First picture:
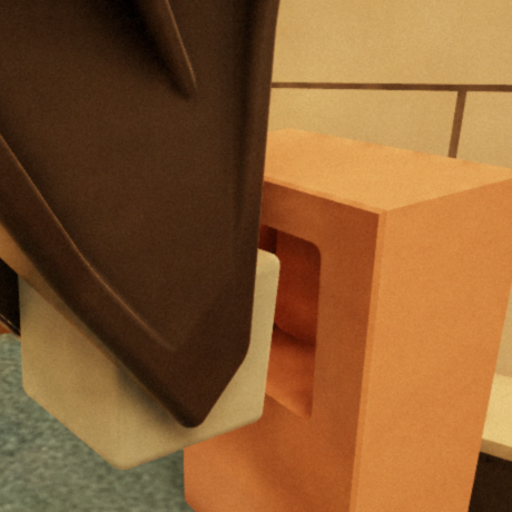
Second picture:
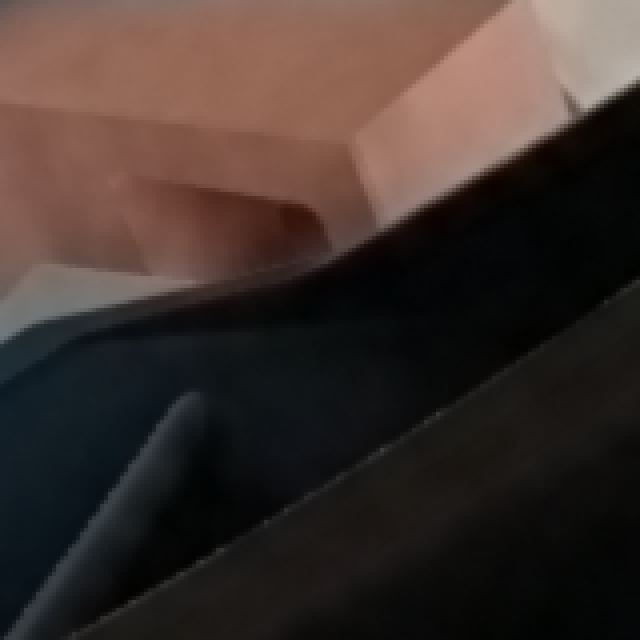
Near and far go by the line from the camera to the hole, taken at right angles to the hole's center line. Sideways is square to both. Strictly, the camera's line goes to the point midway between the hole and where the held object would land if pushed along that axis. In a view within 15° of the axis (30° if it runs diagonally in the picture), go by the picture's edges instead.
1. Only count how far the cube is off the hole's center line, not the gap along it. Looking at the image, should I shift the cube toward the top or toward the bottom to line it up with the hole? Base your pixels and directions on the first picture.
Shift it toward the bottom of the image.
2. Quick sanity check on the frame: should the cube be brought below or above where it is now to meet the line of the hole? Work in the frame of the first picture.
Below
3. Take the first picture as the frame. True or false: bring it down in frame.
True
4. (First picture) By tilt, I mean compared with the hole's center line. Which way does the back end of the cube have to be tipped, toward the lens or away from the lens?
Away from the lens
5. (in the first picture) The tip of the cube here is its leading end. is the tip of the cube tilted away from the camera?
yes
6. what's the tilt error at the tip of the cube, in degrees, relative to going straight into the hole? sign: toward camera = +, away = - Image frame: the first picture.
-10.5°
